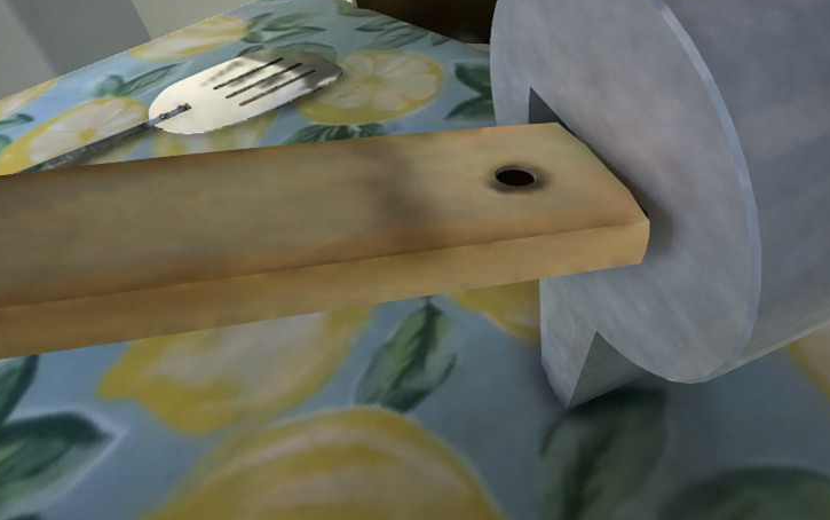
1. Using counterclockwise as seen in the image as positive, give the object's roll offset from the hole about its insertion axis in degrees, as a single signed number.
11
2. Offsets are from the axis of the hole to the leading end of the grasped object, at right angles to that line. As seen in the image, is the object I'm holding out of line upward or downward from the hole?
downward
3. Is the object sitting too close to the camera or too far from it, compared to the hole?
Too close
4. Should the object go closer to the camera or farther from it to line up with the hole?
Farther
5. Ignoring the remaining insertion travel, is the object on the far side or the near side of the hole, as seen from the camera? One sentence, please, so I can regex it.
It is on the near side.
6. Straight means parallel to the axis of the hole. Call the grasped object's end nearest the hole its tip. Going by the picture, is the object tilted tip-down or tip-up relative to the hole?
tip-down
